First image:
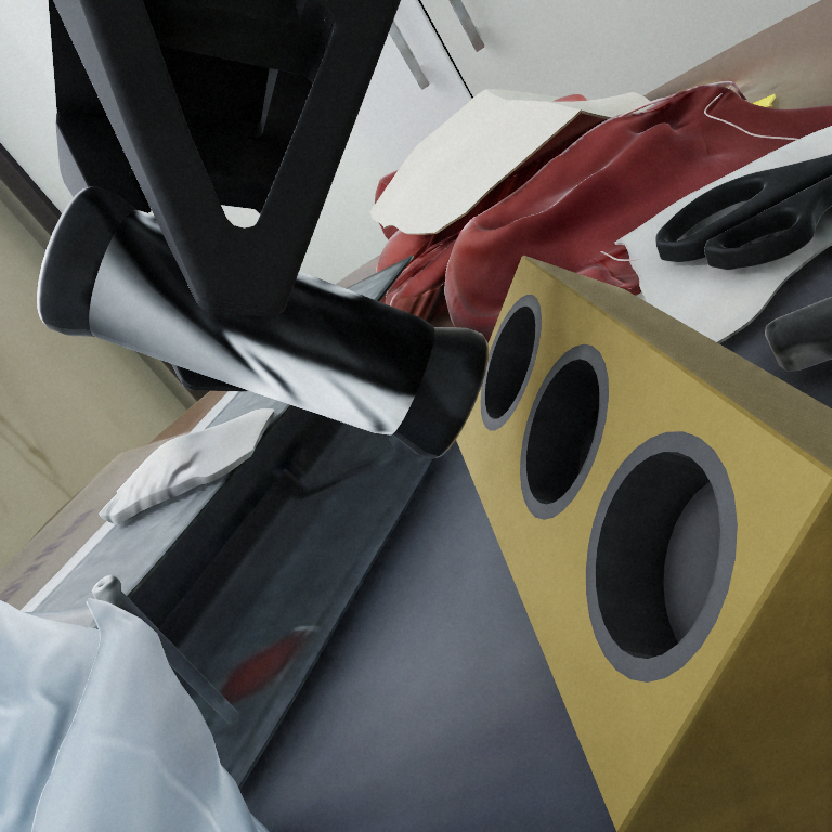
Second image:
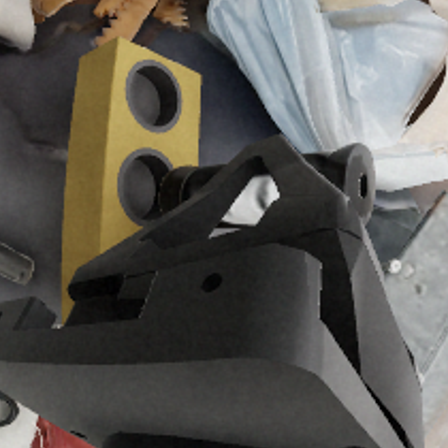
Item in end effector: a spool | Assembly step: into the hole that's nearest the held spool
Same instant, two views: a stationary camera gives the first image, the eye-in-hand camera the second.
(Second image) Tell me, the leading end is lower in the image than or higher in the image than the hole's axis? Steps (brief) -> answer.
Leading end at (183, 198), hole at (149, 187)
Gap along the axis ≈ 21.4 mm
Pushed straight in, it lands at (150, 200)
Its miss has a component of 13.8 px toward the bottom of the picture
Scale that way ≈ 2.13 px/mm
Offset = 13.8 / 2.13 = 6.5 mm
Answer: lower

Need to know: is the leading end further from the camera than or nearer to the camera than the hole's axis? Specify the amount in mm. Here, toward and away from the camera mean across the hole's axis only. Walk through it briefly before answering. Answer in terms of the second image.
The second image: leading end at (183, 198), hole at (149, 187)
The first image: leading end at (461, 397), hole at (559, 430)
Let g be the gap along the axis, d the offset away from the second image's camera, and s the offset downward in the second image
s ≈ 6.5 mm
In the second image it looks 13.7 mm out along the axis: 0.66 g + 0.75 d - 0.02 s = 13.7
In the first image it looks -1.4 mm across the axis (down is positive): 0.99 d - 0.15 s = -1.4
Solving: g = 21.4 mm, d = -0.4 mm
Answer: nearer, 0.4 mm

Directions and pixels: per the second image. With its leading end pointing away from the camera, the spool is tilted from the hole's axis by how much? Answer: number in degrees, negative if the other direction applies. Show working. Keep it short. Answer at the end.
Leading end at (183, 198)
50 mm back along its center line: (279, 192)
If it were straight, that would be at (284, 191)
The difference has a component of 5.1 px nearer to the camera
At about 1.41 px/mm, that's 5.1 / 1.41 = 3.6 mm
Its rear end leans asin(3.6 / 50) = 4° that way, so its leading end points further from the camera
Answer: 4
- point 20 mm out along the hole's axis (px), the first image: (474, 407)
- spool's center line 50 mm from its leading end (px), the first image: (235, 315)
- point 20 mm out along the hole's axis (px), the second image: (180, 184)
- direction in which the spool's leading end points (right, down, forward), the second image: [-0.74, 0.07, 0.67]
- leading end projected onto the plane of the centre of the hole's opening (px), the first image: (549, 421)
